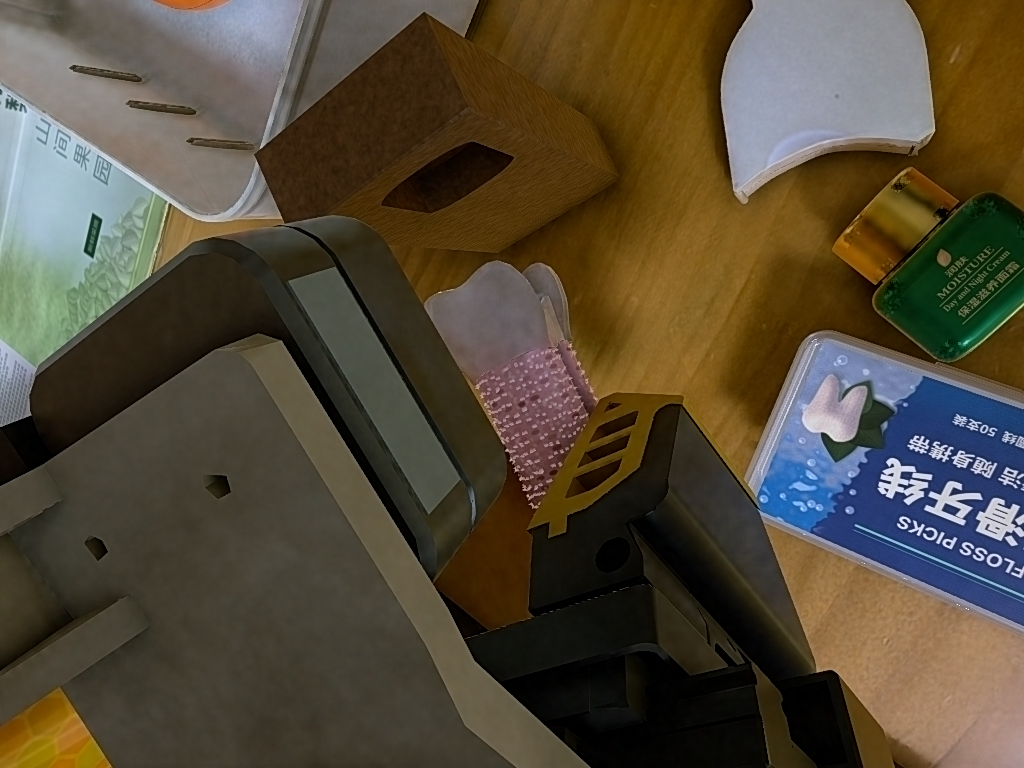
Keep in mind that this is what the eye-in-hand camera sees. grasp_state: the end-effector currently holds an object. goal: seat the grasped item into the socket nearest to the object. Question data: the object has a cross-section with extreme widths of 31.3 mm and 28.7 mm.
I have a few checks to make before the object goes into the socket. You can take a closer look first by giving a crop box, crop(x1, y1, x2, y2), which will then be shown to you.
crop(250, 60, 770, 580)
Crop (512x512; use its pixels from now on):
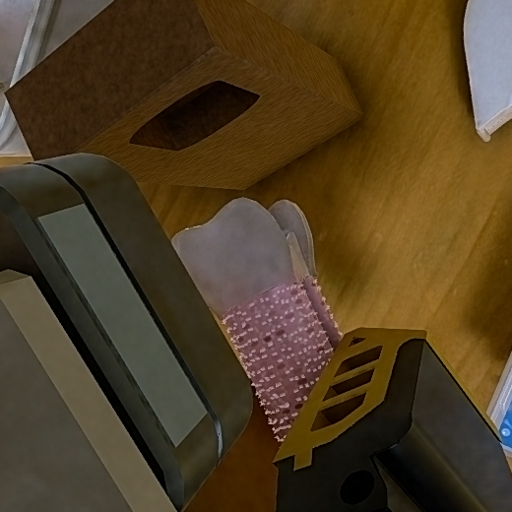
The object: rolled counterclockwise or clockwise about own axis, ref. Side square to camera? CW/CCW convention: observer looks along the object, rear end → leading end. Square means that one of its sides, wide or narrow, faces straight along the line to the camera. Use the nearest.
counterclockwise
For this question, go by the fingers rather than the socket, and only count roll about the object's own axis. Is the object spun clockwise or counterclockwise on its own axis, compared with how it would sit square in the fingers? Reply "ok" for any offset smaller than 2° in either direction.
ok
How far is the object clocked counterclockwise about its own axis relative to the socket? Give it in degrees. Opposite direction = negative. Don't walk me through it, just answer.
-1
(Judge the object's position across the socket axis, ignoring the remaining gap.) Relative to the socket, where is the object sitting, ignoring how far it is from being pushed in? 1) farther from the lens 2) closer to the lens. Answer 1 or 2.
2
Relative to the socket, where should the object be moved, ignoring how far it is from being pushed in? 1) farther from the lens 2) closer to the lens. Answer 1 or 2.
1
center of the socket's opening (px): (196,118)
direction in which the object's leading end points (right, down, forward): [-0.42, -0.91, 0.05]
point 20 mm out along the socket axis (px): (227,187)
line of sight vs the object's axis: 79°
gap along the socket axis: 27 mm
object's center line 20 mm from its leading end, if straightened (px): (263,286)
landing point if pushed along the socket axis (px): (186,120)
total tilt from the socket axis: 1°
